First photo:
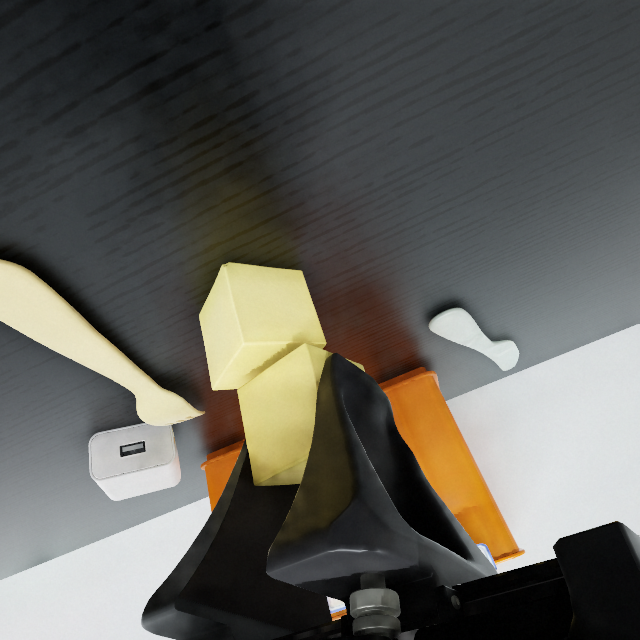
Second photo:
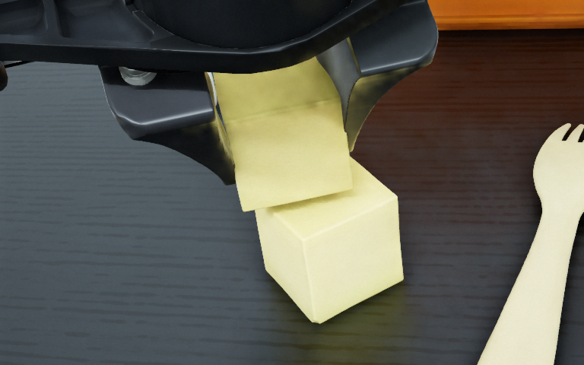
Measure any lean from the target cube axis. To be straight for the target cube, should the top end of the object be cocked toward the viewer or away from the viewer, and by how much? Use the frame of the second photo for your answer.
Away from the viewer, 5°
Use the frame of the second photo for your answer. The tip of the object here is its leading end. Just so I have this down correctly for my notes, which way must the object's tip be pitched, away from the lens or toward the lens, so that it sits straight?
Toward
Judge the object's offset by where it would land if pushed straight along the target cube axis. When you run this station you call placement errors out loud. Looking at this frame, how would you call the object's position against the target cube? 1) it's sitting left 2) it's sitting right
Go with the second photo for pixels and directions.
1
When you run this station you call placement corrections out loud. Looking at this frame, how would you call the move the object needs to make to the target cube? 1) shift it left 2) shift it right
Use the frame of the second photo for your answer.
2
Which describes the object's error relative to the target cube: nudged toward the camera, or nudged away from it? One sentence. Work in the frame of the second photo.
It's nudged away from the camera.
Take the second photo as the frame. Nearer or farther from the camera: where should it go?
nearer
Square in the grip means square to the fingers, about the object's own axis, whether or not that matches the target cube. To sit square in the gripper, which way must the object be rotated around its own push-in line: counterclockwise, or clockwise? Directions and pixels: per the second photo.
It must be rotated counterclockwise, by 2 degrees.
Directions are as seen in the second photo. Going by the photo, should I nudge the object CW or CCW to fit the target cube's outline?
Nudge it 20° CCW.
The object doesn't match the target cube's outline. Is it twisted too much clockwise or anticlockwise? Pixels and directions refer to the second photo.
clockwise
